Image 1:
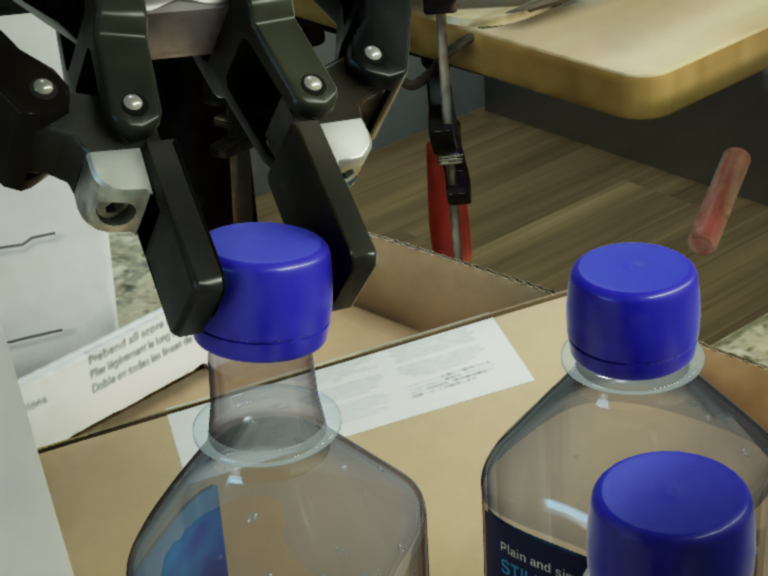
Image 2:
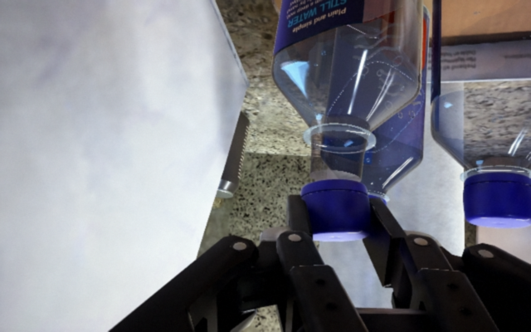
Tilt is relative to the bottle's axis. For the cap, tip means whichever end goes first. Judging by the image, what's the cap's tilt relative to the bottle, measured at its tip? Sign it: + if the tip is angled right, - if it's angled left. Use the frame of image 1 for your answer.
-6°
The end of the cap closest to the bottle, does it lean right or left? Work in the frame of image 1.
It leans left.
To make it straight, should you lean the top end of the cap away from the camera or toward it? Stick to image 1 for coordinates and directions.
toward
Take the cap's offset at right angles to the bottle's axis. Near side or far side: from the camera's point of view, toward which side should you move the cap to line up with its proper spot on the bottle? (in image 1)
Far side
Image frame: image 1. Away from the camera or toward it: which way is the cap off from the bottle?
toward
